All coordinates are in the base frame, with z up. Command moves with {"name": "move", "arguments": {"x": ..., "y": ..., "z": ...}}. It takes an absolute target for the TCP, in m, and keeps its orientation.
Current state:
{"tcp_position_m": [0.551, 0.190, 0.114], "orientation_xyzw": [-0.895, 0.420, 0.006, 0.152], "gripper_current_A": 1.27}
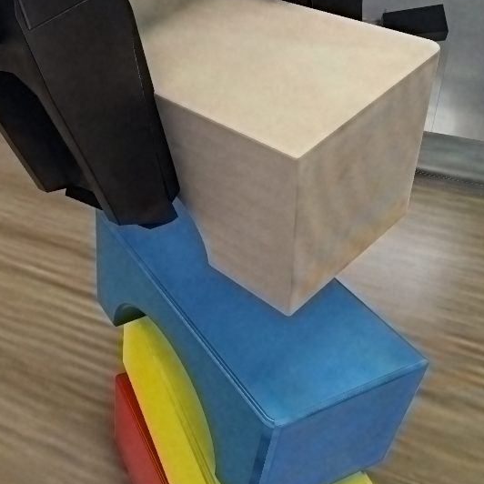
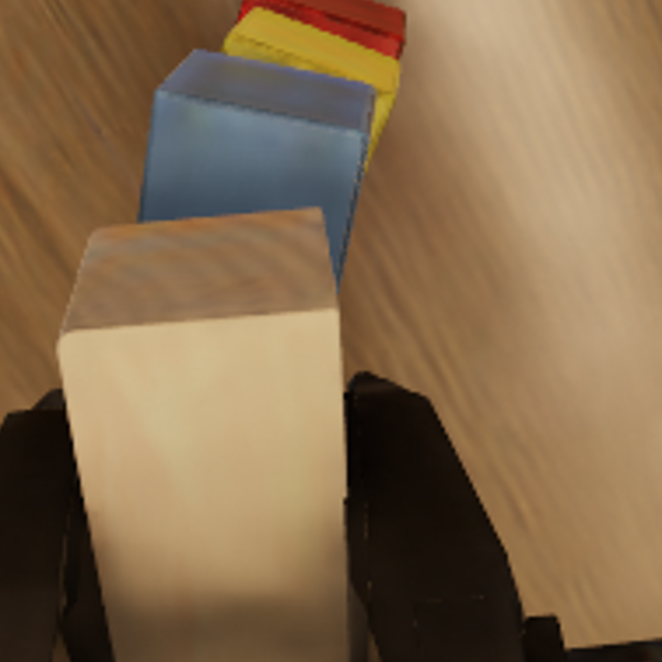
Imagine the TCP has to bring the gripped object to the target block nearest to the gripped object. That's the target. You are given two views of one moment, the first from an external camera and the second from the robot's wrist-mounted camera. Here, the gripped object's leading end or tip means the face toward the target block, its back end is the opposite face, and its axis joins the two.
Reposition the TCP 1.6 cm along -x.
{"name": "move", "arguments": {"x": 0.535, "y": 0.190, "z": 0.114}}
